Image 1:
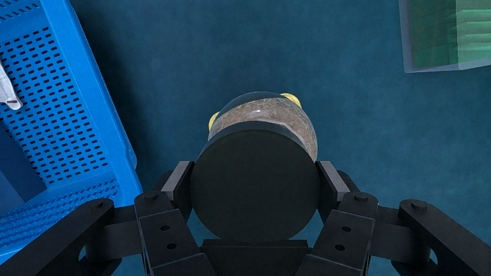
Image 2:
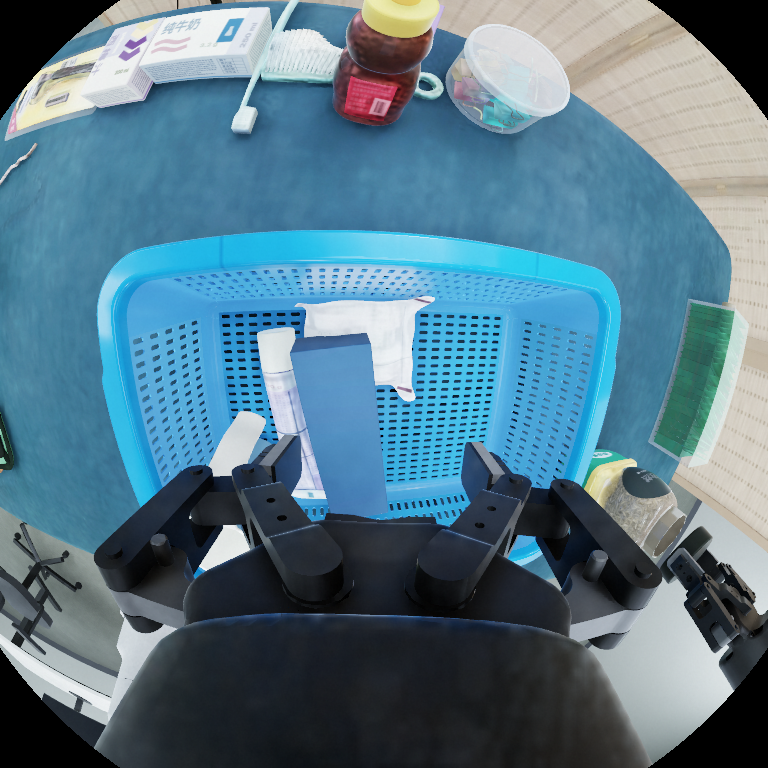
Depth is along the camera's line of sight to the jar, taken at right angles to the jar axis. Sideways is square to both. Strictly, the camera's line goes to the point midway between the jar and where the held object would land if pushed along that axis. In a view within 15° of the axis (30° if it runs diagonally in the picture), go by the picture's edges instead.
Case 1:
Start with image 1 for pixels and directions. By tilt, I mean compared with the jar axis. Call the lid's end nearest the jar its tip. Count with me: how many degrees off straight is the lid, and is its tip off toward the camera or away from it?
7 degrees, toward the camera.
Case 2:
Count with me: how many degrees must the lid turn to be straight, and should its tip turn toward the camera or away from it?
7 degrees, away from the camera.
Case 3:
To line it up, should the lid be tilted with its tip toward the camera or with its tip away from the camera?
Tilt it 7° with its tip away from the camera.
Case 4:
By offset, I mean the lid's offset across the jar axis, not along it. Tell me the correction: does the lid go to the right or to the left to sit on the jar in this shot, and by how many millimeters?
To the right, 6.0 millimeters
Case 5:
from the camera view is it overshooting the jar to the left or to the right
to the left
